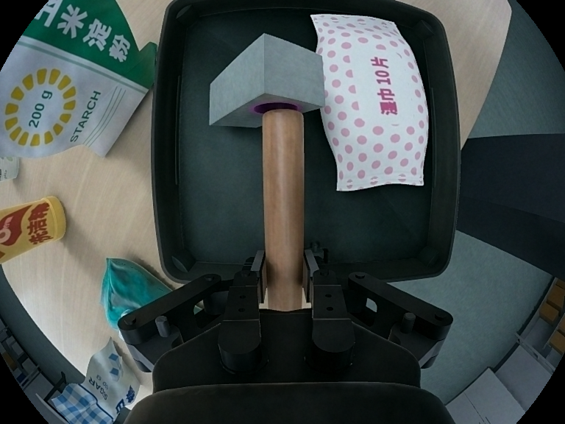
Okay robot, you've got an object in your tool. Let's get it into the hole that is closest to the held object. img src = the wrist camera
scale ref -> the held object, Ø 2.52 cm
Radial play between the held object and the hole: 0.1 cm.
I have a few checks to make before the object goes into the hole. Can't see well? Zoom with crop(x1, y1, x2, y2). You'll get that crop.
crop(200, 60, 380, 240)
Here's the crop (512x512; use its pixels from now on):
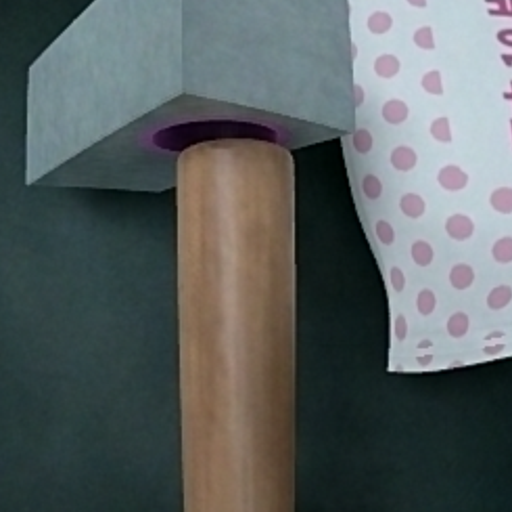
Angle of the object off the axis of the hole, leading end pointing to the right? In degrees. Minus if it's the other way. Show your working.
Leading end at (235, 152)
50 mm back along its center line: (237, 378)
If it were straight, that would be at (239, 378)
The difference has a component of 2.1 px to the left
At about 4.57 px/mm, that's 2.1 / 4.57 = 0.5 mm
Its rear end leans asin(0.5 / 50) = 1° that way, so its leading end points to the right
Answer: +1
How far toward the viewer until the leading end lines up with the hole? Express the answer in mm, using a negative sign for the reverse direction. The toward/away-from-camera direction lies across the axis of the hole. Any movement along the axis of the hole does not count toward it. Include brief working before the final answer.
Leading end at (235, 152), hole at (215, 138)
Gap along the axis ≈ 2.5 mm
Pushed straight in, it lands at (234, 141)
Its miss has a component of 3.5 px away from the viewer
Scale that way ≈ 1.2 px/mm
Offset = 3.5 / 1.2 = 2.9 mm
Answer: +2.9
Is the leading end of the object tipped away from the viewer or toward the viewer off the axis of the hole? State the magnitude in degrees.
1 deg away
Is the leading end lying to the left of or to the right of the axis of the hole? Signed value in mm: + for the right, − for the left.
+4.2
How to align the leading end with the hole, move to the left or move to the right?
left
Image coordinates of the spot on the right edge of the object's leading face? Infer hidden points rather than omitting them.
(291, 152)
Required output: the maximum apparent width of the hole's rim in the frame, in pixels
127
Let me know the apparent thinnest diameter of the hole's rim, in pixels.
34
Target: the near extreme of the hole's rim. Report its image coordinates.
(213, 120)
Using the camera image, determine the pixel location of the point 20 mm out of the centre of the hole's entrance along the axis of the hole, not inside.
(216, 228)
